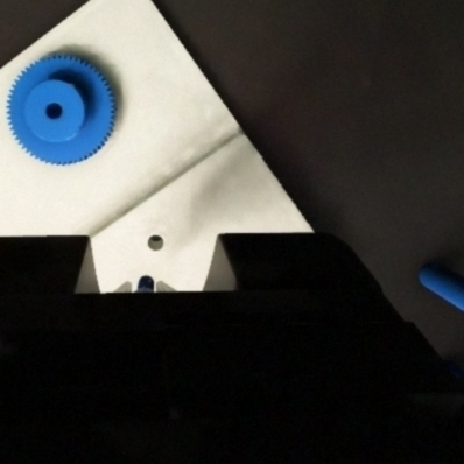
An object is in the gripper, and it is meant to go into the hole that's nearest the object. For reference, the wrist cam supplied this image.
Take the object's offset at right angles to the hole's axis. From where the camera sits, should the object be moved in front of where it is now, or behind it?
in front
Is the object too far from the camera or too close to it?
Too far from the camera, by 13.7 mm.
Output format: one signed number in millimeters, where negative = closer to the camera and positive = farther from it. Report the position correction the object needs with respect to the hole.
-13.7
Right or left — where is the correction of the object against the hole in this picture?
Right
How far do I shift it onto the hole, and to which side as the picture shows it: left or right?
3.7 mm to the right
